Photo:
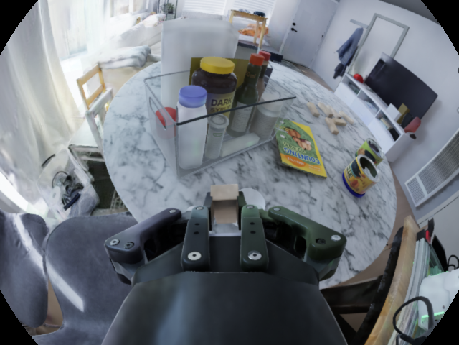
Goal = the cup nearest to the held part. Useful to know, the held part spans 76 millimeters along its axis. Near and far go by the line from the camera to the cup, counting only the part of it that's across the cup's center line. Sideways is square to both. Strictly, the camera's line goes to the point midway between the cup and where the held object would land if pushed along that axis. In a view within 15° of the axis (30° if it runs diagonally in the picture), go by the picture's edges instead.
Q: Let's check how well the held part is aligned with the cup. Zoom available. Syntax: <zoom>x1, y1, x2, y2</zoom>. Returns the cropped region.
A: <zoom>140, 150, 300, 310</zoom>
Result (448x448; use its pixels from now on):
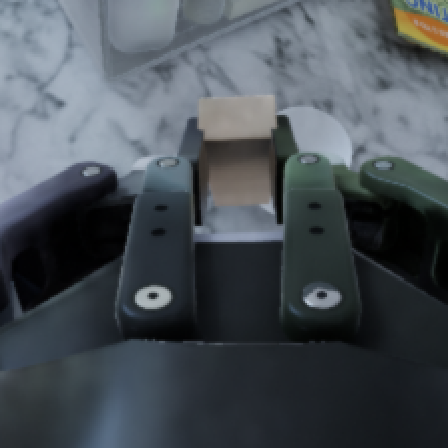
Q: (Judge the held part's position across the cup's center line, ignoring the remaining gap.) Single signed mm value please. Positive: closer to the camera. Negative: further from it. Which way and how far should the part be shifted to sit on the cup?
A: -42.2
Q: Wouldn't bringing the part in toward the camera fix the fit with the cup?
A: No
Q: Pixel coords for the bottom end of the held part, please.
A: (241, 189)
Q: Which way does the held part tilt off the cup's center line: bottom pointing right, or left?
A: Right
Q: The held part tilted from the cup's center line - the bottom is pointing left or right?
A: Right
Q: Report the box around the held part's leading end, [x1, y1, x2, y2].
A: [213, 171, 270, 206]
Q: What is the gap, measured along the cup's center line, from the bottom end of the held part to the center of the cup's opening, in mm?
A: 6.8 mm
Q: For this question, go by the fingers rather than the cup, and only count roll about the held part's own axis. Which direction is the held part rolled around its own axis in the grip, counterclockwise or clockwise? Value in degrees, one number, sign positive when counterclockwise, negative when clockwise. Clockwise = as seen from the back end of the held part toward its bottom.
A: 1.7
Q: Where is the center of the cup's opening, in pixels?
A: (308, 146)
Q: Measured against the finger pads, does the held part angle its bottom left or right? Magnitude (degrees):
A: Right, 0.4 degrees
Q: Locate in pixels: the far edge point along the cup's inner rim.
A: (326, 114)
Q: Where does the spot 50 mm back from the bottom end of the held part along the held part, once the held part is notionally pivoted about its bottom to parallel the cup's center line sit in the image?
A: (266, 139)
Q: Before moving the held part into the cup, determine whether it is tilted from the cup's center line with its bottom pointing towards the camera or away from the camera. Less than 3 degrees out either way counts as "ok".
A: Away
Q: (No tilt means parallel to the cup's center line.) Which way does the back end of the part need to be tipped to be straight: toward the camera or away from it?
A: The back end needs to be tipped away from the camera.
